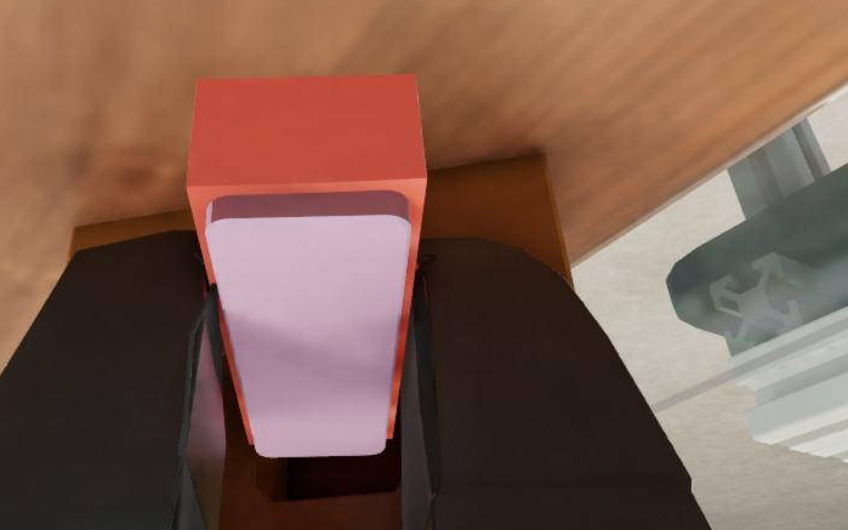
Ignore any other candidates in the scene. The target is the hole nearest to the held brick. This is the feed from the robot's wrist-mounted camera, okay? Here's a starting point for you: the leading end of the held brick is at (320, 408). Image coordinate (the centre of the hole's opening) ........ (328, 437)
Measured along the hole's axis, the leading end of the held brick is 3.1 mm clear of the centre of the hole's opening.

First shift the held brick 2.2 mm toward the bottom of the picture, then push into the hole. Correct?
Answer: No. Tilt the held brick's tail end 13 degrees left, pivoting on its leading end. Then make that move, and slide it straight in.
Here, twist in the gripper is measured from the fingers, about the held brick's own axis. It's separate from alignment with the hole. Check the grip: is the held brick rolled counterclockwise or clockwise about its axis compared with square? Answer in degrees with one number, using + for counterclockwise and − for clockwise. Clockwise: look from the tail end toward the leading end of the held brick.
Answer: +1
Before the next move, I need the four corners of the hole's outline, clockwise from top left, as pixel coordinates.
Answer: (258, 389), (399, 373), (407, 490), (254, 504)
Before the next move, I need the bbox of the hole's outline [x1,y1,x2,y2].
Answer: [254, 373, 407, 504]
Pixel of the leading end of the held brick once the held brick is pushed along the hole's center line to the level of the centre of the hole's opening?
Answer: (327, 417)
